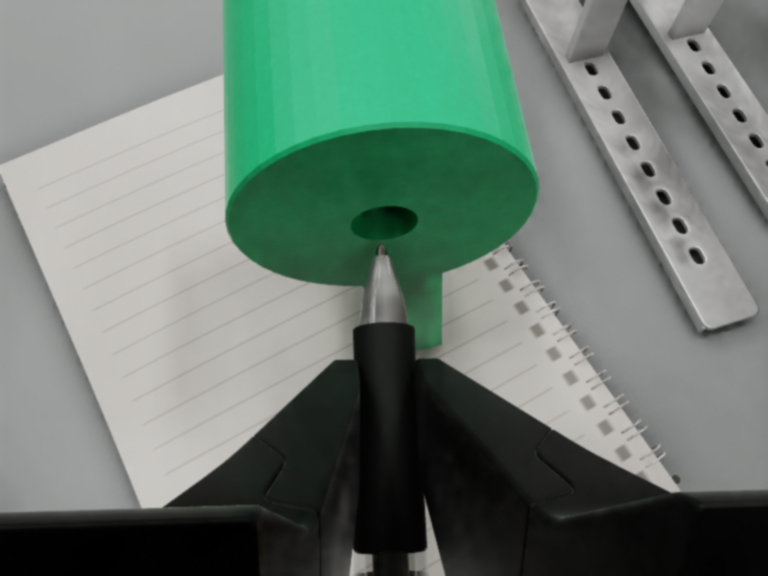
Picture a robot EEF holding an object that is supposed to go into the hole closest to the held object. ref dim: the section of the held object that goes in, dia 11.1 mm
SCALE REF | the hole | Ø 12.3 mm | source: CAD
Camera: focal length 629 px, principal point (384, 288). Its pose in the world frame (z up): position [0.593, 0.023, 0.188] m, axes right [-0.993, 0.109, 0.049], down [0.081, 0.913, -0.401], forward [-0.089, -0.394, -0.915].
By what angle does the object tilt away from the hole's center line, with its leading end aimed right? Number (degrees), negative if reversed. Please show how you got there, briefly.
Leading end at (381, 243)
50 mm back along its center line: (389, 528)
If it were straight, that would be at (415, 526)
The difference has a component of 26.8 px left
At about 6.28 px/mm, that's 26.8 / 6.28 = 4.3 mm
Its tail end leans asin(4.3 / 50) = 5° that way, so its leading end points right
Final answer: 5
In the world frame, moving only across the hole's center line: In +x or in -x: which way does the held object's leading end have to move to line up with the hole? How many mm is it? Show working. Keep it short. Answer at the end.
Move right ≈ 1.0 mm, along [-0.99, 0.00, 0.11]
Move away from the camera ≈ -5.3 mm, along [-0.11, 0.00, -0.99]
x: 1.0 × -0.99 + -5.3 × -0.11 = -0.4 mm
Final answer: -x, 0.4 mm
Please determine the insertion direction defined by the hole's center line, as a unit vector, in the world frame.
[0.00, -1.00, 0.00]
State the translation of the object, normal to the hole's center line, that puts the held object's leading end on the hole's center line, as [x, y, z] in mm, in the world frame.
[-0.4, 0.0, 5.4]
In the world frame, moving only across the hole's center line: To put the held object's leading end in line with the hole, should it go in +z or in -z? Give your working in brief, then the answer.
Move right ≈ 1.0 mm, along [-0.99, 0.00, 0.11]
Move away from the camera ≈ -5.3 mm, along [-0.11, 0.00, -0.99]
z: 1.0 × 0.11 + -5.3 × -0.99 = 5.4 mm
Final answer: +z
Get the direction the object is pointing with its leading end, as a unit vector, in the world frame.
[-0.08, -0.99, 0.09]
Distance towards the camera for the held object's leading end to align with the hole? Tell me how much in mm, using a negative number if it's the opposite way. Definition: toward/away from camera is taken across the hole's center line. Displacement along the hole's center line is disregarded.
5.3
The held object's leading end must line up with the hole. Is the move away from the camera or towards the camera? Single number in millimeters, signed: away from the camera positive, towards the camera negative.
-5.3
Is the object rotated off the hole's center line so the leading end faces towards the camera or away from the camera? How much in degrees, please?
towards, 5 degrees
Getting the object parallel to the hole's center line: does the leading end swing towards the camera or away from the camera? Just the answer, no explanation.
away
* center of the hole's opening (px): (384, 223)
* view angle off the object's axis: 68 degrees
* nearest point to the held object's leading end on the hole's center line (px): (385, 229)
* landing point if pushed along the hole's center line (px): (380, 238)
